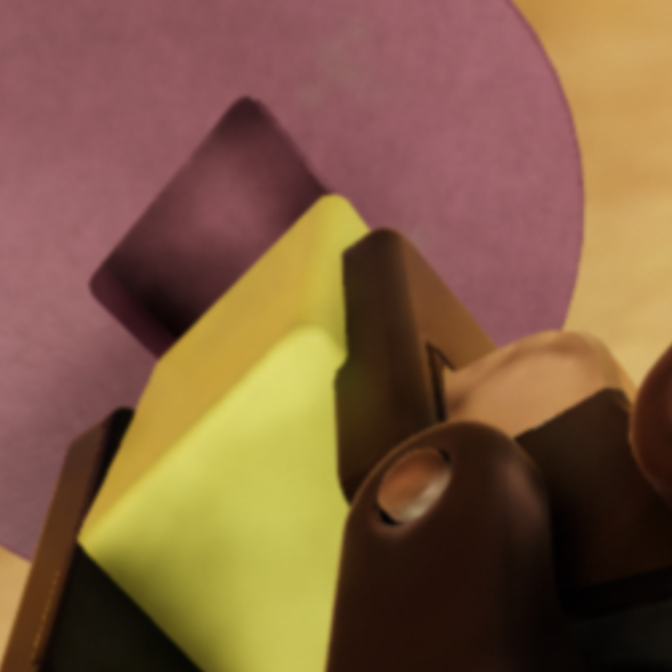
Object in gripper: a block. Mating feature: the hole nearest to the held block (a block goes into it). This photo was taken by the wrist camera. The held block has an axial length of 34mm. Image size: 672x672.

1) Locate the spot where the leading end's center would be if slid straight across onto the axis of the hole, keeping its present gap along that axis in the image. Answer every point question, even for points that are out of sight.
(295, 352)
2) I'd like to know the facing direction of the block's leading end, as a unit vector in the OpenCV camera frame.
[0.06, -0.35, 0.93]
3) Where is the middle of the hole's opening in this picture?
(245, 274)
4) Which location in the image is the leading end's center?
(322, 378)
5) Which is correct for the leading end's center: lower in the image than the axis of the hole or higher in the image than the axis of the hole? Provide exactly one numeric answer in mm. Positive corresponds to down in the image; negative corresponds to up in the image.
4
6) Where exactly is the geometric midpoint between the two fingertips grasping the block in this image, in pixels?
(290, 398)
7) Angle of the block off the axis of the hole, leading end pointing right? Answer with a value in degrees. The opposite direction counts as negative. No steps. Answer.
21
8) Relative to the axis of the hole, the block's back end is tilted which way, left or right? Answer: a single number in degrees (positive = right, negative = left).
-21
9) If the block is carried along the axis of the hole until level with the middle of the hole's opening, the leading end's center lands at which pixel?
(269, 298)
